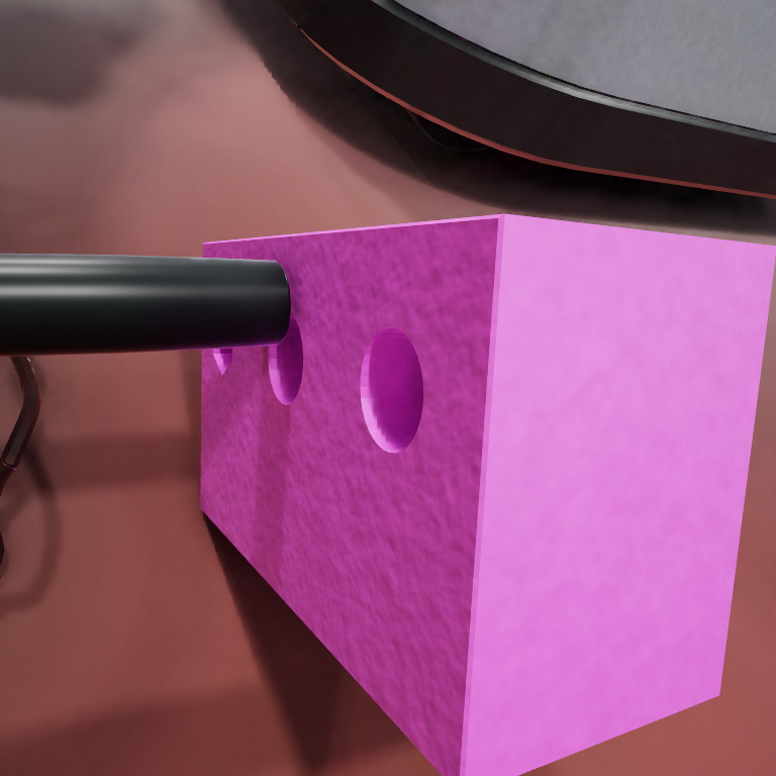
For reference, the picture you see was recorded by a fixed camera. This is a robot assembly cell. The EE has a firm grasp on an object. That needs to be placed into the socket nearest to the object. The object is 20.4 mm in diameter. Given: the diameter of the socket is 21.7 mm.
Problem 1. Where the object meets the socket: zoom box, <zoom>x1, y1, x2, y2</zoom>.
<zoom>0, 110, 460, 570</zoom>
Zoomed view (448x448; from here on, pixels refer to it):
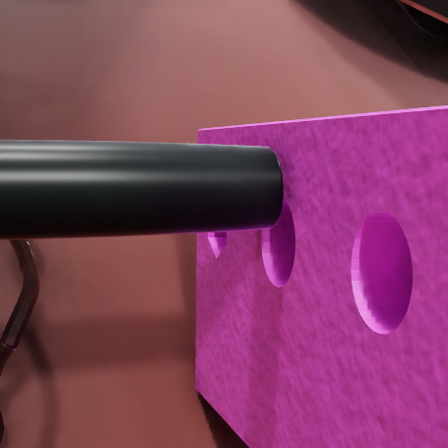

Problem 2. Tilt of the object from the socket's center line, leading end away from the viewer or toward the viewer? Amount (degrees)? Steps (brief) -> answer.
If it were straight, the object would be seen about 69° from end-on
It's seen about 71° from end-on
Its tail end leans 71 - 69 = 2° away from the viewer, so its leading end points toward the viewer
Final answer: toward, 2°

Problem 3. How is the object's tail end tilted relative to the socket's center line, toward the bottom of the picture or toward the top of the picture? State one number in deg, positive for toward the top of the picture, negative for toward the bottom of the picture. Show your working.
Leading end at [270, 187]
50 mm back along its center line: [37, 189]
If it were straight, that would be at [37, 180]
The difference has a component of 8.7 px toward the bottom of the picture
At about 4.93 px/mm, that's 8.7 / 4.93 = 1.8 mm
Its tail end leans asin(1.8 / 50) = 2° that way, so its leading end points toward the top of the picture
Final answer: -2

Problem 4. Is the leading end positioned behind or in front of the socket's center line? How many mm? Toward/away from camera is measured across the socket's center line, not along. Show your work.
Leading end at [270, 187], socket at [277, 241]
Gap along the axis ≈ 0.7 mm
Pushed straight in, it lands at [273, 188]
Its miss has a component of 4.0 px away from the viewer
Scale that way ≈ 1.55 px/mm
Offset = 4.0 / 1.55 = 2.6 mm
Final answer: behind, 2.6 mm

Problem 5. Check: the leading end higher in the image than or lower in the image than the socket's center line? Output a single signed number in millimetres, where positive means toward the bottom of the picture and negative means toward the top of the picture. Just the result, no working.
-12.7

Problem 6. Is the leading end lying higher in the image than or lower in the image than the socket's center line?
higher

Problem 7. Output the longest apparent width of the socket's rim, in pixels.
92 px

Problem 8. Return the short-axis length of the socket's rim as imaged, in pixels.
34 px

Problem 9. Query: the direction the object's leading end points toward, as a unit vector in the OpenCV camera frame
[0.89, -0.06, 0.46]

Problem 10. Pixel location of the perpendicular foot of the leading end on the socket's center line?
[274, 241]

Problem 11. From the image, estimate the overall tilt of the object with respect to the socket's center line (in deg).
3°
